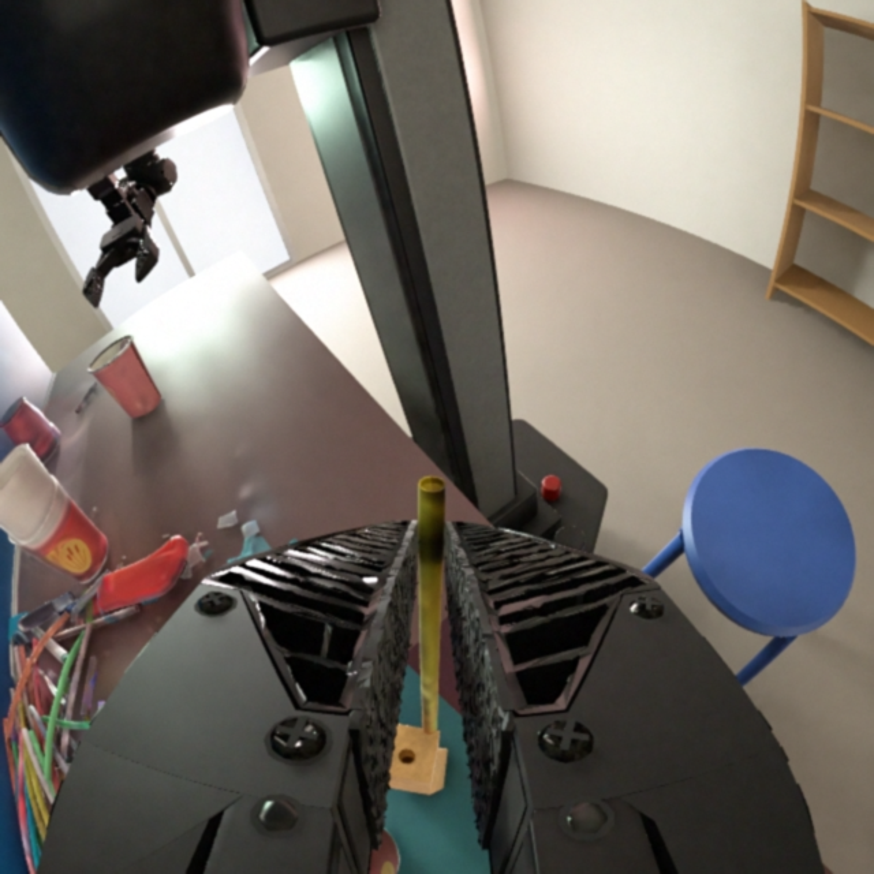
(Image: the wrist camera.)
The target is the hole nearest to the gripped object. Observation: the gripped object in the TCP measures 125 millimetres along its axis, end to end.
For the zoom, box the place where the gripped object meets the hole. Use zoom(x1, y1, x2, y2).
zoom(360, 680, 500, 820)
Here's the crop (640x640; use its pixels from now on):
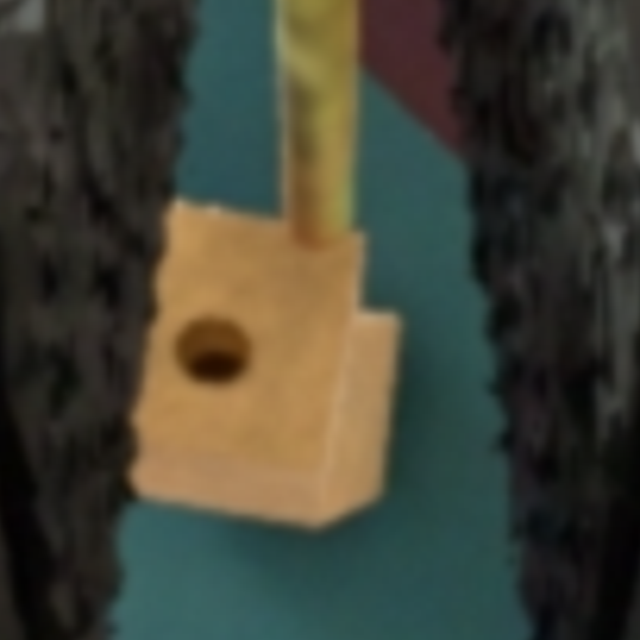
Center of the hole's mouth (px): (212, 350)
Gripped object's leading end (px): (319, 222)
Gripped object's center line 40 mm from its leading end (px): (320, 24)
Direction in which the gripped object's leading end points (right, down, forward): [-0.02, 0.88, 0.47]

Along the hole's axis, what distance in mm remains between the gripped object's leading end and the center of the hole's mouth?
Hard to tell from nearly end-on: about 0 to 9 mm. A side view would settle it.
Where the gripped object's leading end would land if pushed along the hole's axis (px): (318, 240)

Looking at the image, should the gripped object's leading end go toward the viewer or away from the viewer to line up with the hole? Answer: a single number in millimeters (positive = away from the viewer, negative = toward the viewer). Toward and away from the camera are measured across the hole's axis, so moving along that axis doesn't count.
-10.9

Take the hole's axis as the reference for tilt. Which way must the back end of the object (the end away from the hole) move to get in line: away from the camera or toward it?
Toward it

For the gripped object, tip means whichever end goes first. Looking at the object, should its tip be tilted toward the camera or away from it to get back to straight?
away
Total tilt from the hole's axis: 5°
